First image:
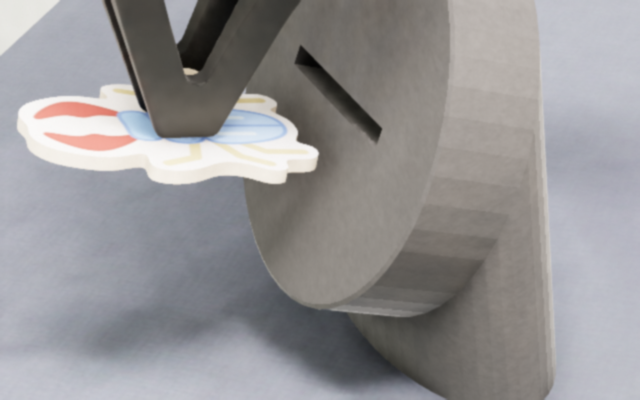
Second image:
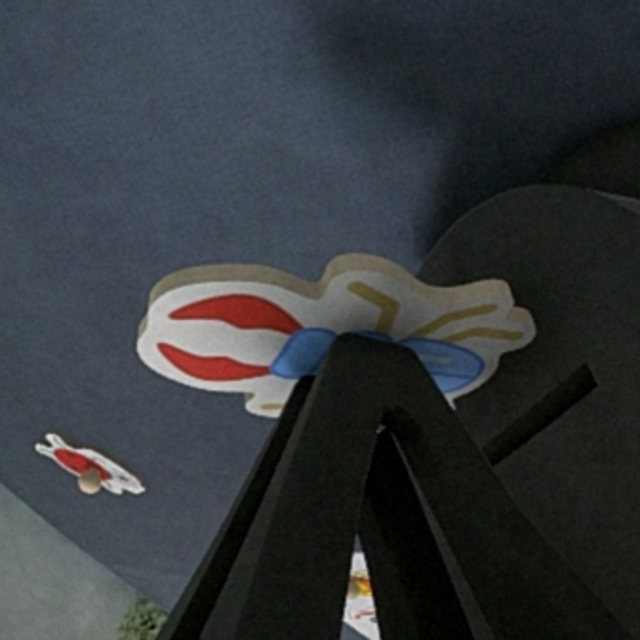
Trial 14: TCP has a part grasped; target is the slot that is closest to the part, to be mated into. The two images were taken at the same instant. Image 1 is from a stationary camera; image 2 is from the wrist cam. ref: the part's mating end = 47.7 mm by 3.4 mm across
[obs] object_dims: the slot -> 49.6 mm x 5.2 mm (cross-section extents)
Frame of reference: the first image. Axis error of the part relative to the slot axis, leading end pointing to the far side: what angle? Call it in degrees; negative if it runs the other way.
-3
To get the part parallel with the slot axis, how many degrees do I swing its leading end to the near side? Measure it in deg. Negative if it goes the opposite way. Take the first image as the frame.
-3
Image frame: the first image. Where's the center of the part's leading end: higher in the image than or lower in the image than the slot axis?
lower
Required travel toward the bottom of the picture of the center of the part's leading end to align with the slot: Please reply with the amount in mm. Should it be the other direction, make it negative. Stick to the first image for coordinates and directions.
-10
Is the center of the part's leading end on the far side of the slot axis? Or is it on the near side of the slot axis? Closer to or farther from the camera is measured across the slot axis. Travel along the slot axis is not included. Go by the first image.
far side
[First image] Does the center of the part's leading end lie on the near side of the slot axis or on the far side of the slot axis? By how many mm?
far side, 9 mm
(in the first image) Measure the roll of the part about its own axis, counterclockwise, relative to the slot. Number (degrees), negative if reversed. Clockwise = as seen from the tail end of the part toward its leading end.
-1
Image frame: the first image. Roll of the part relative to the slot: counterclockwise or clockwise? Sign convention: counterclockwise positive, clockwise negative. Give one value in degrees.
-1
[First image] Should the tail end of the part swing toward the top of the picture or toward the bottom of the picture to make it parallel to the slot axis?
up
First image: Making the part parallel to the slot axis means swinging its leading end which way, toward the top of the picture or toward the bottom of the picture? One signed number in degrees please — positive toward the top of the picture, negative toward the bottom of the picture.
-8
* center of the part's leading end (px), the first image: (294, 131)
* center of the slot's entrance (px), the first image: (336, 94)
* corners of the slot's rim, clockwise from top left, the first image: (300, 44), (382, 128), (375, 149), (294, 64)
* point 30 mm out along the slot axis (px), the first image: (221, 76)
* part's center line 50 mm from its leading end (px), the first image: (93, 132)
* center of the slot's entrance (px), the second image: (510, 439)
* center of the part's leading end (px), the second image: (486, 372)
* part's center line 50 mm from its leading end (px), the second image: (240, 335)
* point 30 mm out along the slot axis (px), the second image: (381, 454)
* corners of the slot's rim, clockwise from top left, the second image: (440, 477), (585, 360), (597, 386), (447, 498)
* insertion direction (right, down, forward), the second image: [0.92, 0.12, 0.36]
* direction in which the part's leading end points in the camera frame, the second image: [0.94, 0.23, 0.26]
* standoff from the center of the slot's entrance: 5 mm
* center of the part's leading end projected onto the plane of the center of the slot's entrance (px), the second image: (503, 371)
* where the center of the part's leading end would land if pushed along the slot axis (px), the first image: (311, 134)
